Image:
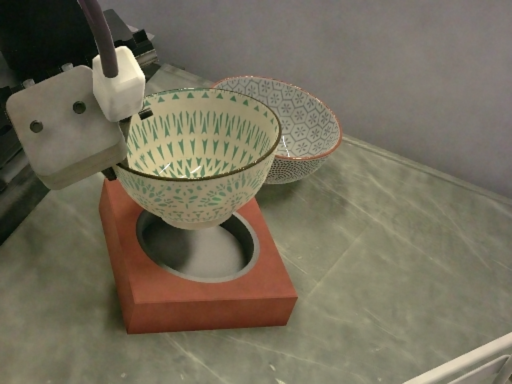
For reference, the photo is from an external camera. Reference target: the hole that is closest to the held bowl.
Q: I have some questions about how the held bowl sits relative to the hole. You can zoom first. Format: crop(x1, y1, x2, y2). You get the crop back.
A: crop(70, 80, 300, 310)
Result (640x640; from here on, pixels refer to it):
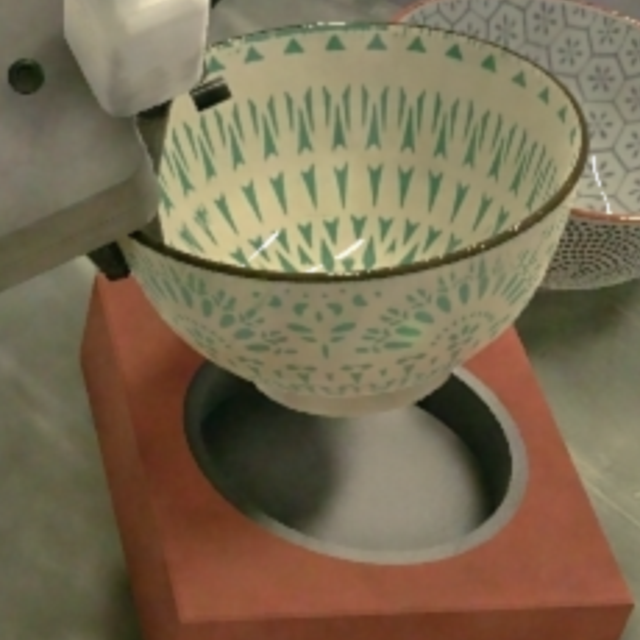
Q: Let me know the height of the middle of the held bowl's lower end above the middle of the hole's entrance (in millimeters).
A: 20.9 mm
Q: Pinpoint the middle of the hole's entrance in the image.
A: (357, 435)
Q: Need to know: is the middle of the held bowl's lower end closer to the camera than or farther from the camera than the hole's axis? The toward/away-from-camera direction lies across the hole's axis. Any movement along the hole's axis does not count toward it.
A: Farther
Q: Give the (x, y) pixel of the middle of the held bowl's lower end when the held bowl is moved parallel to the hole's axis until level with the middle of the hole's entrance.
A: (334, 415)
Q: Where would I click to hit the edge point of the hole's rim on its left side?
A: (203, 391)
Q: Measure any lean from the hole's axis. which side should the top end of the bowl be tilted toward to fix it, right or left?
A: right
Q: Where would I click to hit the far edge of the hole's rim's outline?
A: (385, 340)
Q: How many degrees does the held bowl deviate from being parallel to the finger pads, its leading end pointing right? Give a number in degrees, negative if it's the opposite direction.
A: -14
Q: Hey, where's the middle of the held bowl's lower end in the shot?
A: (352, 353)
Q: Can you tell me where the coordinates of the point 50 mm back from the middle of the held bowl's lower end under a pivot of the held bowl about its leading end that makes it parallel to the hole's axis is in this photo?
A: (399, 194)
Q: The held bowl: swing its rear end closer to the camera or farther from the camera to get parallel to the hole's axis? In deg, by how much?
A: Closer, 1 degree
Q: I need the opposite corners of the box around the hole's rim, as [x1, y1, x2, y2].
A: [199, 331, 512, 551]
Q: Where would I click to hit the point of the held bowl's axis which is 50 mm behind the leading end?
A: (341, 182)
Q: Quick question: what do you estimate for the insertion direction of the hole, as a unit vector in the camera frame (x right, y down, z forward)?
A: [-0.26, 0.76, 0.60]
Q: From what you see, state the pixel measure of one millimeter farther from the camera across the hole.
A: 2.6
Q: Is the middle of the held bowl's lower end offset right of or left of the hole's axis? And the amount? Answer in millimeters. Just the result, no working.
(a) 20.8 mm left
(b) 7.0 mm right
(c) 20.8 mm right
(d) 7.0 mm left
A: d
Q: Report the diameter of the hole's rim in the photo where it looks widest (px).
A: 320 px
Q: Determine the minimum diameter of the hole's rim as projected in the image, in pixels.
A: 209 px
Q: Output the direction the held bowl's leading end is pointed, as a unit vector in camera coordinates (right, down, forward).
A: [0.01, 0.82, 0.57]
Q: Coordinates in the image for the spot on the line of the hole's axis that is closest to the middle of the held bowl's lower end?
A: (376, 374)
